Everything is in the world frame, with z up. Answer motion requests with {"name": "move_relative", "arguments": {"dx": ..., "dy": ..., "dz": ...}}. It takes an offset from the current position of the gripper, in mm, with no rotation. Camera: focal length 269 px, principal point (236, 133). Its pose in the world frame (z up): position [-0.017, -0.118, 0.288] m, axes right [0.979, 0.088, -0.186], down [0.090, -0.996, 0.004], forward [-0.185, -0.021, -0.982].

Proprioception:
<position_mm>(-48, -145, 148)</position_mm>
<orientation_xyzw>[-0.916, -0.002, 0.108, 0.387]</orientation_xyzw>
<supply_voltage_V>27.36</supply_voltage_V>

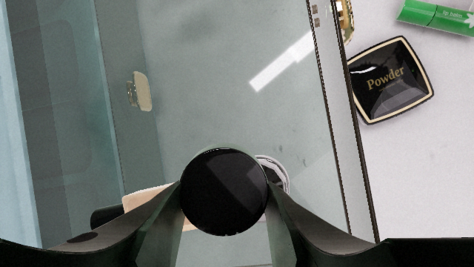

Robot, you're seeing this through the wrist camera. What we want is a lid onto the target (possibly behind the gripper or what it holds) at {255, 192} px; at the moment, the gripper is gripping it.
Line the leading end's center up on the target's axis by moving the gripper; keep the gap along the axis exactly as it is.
{"name": "move_relative", "arguments": {"dx": 16, "dy": -8, "dz": 0}}

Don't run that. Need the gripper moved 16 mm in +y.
{"name": "move_relative", "arguments": {"dx": 0, "dy": 16, "dz": 0}}

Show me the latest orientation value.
[-0.916, -0.002, 0.108, 0.387]
